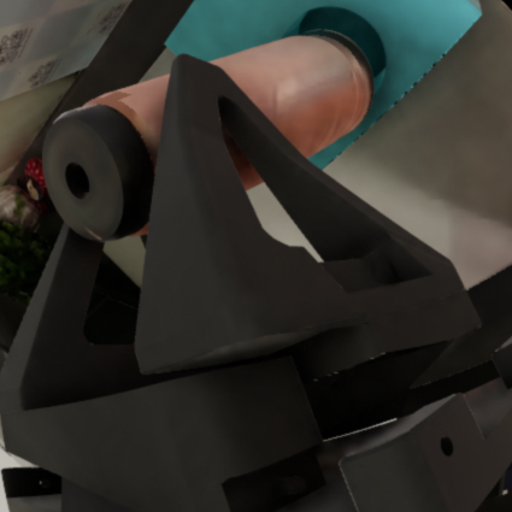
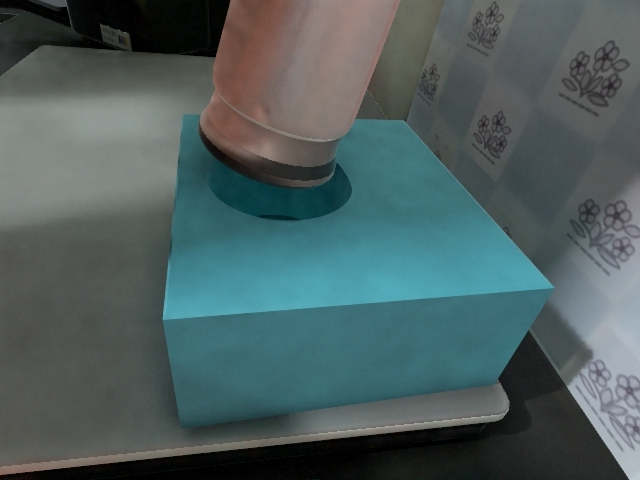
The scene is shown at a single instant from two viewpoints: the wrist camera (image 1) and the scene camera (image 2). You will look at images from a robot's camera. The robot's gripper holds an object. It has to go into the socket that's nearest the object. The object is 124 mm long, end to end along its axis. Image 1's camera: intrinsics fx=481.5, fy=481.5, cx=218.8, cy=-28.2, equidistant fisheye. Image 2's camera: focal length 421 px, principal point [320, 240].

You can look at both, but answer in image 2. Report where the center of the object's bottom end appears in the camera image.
[267, 149]
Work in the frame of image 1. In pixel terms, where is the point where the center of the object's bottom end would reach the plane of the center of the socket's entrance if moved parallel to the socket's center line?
[326, 79]
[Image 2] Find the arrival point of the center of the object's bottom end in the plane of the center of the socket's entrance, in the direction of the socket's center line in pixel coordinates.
[266, 167]
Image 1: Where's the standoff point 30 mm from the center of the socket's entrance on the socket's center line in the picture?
[310, 89]
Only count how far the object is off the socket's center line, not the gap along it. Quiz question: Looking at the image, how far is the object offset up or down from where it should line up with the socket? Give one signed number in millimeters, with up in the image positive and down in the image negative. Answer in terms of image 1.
-8.0 mm
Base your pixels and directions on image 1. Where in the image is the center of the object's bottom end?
[322, 84]
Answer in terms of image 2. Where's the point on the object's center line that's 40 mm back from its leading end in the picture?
[308, 25]
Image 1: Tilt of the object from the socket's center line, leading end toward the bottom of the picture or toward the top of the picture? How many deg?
Down, 10°
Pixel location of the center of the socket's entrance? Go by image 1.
[329, 62]
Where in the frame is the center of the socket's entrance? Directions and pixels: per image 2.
[281, 177]
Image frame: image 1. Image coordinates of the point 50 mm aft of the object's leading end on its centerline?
[259, 112]
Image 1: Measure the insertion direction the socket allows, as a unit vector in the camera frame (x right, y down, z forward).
[0.45, -0.17, 0.88]
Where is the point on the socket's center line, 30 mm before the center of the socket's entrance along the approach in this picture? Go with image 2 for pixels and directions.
[287, 86]
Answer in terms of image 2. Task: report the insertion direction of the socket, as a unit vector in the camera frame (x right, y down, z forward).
[-0.11, 0.79, 0.61]
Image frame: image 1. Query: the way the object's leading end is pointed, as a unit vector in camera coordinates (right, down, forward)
[0.60, 0.02, 0.80]
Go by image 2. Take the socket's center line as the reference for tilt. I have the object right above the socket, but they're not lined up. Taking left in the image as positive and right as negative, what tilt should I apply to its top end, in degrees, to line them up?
15°
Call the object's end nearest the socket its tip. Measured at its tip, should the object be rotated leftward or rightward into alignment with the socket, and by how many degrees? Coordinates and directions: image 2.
Rightward, 15°
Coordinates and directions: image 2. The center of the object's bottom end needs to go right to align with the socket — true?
Yes
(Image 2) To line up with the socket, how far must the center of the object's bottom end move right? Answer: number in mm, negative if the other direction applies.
5.0
